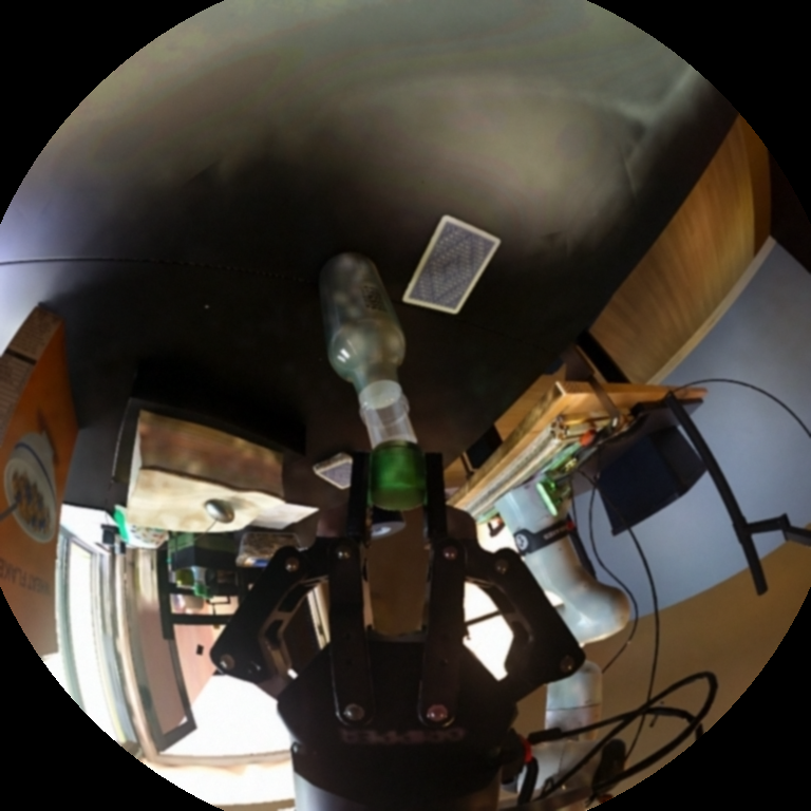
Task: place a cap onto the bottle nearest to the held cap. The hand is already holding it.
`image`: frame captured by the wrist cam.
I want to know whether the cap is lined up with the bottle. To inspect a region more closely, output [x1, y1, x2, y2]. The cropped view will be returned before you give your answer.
[330, 410, 440, 520]
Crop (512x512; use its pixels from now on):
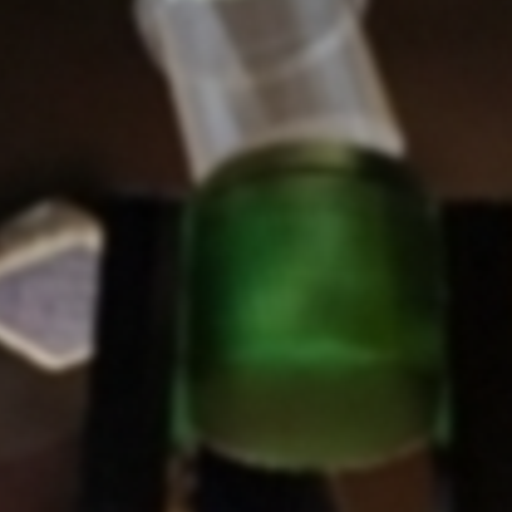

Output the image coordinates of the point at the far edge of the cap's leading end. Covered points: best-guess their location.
[331, 282]

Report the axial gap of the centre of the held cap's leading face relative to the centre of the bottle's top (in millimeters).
3.8 mm

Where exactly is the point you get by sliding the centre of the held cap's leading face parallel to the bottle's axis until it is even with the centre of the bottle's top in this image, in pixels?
[306, 183]

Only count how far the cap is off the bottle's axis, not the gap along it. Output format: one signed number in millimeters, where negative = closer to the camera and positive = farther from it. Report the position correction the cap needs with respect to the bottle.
-2.2

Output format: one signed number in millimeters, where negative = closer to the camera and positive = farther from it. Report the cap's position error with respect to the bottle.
2.2

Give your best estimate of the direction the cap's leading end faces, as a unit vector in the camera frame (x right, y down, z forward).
[0.00, -0.71, 0.70]

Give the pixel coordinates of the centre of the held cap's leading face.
[316, 215]

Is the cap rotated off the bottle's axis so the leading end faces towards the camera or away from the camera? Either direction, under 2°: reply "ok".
Away

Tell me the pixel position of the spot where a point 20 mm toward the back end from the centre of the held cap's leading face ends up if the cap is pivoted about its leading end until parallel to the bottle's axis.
[371, 397]

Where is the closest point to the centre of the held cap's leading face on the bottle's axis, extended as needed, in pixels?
[312, 206]

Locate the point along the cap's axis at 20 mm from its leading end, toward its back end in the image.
[312, 392]

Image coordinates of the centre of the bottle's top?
[302, 173]
